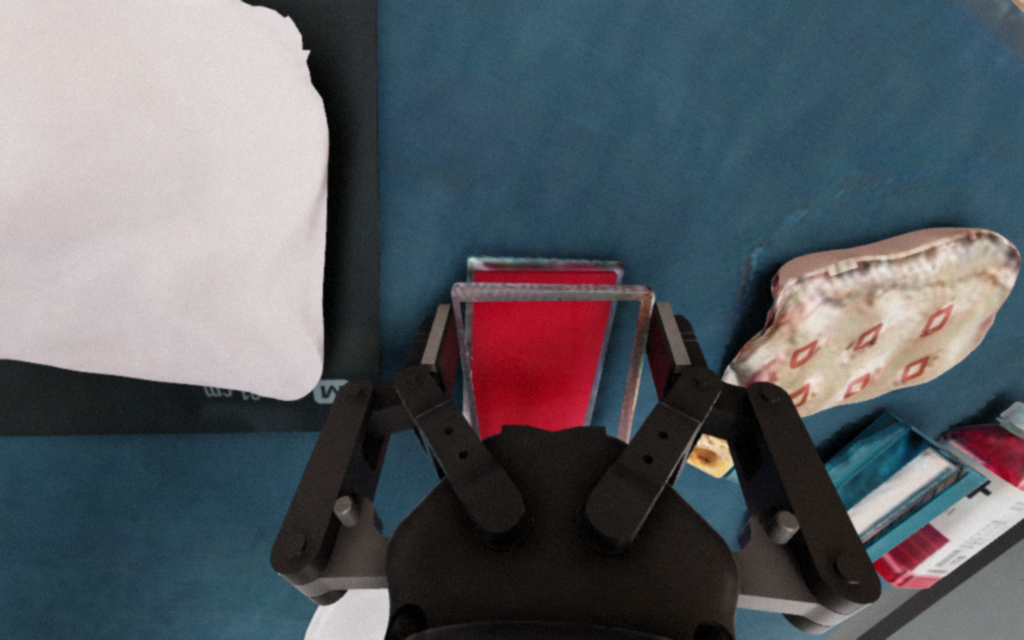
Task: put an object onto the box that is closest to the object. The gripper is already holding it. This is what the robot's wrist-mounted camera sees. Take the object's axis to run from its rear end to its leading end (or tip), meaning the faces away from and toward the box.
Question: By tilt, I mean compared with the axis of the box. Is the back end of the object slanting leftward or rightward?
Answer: It slants leftward.

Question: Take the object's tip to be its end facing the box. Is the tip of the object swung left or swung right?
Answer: It's swung right.

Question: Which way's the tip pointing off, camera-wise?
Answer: Toward the camera.

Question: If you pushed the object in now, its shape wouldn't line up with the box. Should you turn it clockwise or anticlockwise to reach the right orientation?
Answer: Turn it clockwise.

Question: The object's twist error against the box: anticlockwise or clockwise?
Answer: The twist error is anticlockwise.

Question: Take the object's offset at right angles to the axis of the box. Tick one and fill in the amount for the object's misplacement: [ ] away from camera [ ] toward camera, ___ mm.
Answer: Toward camera, 3 mm

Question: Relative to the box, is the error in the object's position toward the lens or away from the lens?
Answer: Toward the lens

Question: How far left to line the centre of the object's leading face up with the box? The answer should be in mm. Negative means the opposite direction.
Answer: 2

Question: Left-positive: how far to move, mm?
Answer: 2 mm
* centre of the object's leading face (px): (550, 396)
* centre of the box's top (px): (536, 369)
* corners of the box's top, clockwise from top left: (474, 272), (618, 273), (581, 440), (467, 449)
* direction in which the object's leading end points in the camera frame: [0.05, -0.58, 0.81]
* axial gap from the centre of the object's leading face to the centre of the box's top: 28 mm
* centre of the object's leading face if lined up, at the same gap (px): (549, 402)
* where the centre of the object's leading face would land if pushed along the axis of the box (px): (537, 363)
